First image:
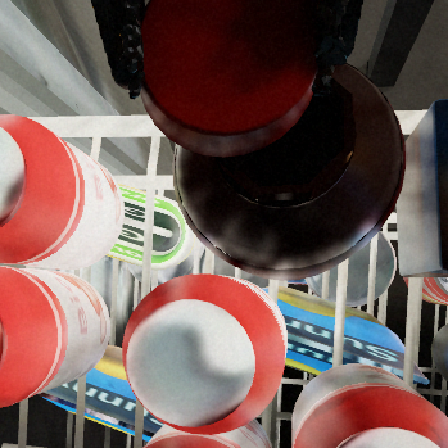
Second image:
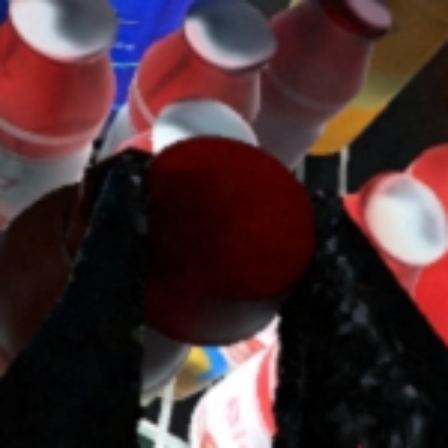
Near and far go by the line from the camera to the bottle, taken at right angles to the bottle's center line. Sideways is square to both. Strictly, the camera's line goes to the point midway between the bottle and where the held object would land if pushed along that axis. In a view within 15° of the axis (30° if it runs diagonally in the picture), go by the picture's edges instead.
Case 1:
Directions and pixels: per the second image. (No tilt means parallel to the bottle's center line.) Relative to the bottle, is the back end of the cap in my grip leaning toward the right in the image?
No

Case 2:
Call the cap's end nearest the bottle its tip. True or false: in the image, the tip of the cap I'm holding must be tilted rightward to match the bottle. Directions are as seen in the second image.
False

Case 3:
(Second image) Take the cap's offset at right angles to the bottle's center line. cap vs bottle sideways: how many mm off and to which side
12.9 mm, right

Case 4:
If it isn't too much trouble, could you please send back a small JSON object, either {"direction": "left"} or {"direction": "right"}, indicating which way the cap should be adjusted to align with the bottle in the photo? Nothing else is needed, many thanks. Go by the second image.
{"direction": "left"}

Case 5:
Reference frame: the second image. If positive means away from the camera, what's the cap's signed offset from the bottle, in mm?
-5.6 mm

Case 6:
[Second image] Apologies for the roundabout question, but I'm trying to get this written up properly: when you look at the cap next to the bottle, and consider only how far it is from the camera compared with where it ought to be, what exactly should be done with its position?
Move it farther from the camera
